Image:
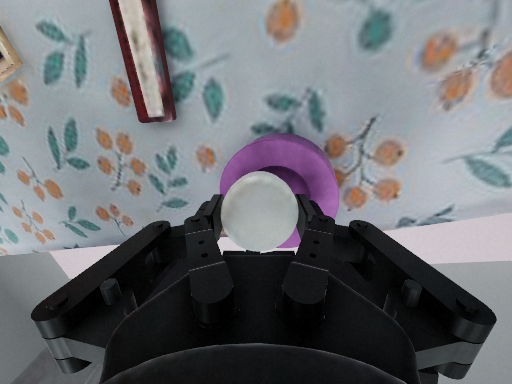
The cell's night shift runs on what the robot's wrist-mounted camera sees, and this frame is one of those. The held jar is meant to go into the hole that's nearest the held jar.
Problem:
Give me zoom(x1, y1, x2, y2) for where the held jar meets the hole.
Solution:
zoom(170, 80, 350, 260)
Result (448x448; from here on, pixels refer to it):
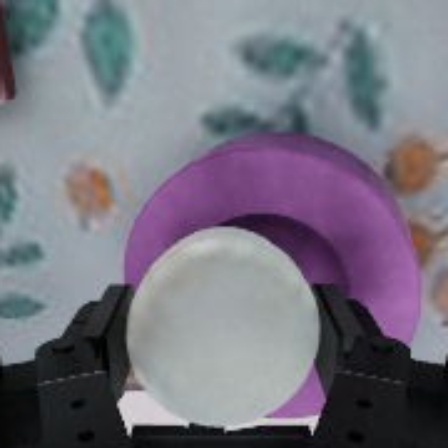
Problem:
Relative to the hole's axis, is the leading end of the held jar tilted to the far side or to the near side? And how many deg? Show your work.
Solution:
Leading end at (221,304)
30 mm back along its center line: (220,340)
If it were straight, that would be at (197,351)
The difference has a component of 18.0 px to the near side
At about 2.99 px/mm, that's 18.0 / 2.99 = 6.0 mm
Its tail end leans asin(6.0 / 30) = 12° that way, so its leading end points to the far side
Final answer: Far side, 12°
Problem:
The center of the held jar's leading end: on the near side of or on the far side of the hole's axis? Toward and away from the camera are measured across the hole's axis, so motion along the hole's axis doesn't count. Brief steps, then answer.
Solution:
Leading end at (221,304), hole at (261,298)
Gap along the axis ≈ 6.9 mm
Pushed straight in, it lands at (226,295)
Its miss has a component of 10.9 px to the far side
Scale that way ≈ 2.59 px/mm
Offset = 10.9 / 2.59 = 4.2 mm
Final answer: Far side
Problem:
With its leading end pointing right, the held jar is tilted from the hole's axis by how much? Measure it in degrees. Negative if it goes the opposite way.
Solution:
-9
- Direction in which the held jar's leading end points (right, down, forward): [0.03, -0.28, 0.96]
